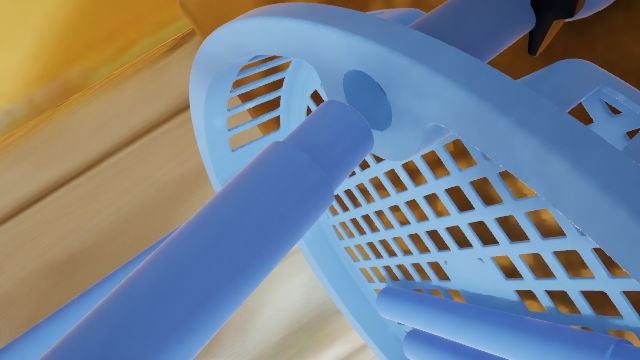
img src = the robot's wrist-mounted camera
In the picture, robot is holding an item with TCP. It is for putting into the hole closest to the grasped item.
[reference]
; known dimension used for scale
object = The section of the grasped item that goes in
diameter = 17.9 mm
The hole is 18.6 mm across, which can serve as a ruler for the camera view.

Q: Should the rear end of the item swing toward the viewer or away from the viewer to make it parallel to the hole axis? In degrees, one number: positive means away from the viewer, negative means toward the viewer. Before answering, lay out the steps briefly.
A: If it were straight, the item would be seen about 62° from end-on
It's seen about 56° from end-on
Its rear end leans 62 - 56 = 6° toward the viewer, so its leading end points away from the viewer
Answer: 6
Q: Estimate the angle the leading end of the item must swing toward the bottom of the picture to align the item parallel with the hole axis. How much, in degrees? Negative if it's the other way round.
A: 9
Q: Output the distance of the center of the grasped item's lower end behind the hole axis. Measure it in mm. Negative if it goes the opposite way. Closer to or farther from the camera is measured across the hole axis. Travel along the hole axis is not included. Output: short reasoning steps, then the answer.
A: Leading end at (347,126), hole at (366,101)
Gap along the axis ≈ 9.9 mm
Pushed straight in, it lands at (374,107)
Its miss has a component of 2.4 px toward the viewer
Scale that way ≈ 1.97 px/mm
Offset = 2.4 / 1.97 = 1.2 mm
Answer: -1.2
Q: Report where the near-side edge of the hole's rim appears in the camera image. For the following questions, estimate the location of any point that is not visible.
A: (382,89)
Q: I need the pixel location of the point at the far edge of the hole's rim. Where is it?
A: (352,111)
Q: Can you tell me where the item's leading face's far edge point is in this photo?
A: (332,137)
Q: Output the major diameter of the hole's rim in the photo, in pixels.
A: 69
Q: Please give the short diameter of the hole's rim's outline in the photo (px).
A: 37
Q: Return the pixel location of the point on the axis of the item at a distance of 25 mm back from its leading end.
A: (286,188)
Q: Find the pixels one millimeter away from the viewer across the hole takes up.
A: 2.0
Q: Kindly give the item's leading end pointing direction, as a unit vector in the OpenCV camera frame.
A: [0.61, -0.64, 0.47]
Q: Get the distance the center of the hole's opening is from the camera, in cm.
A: 14.2 cm
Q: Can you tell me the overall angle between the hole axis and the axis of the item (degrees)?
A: 11
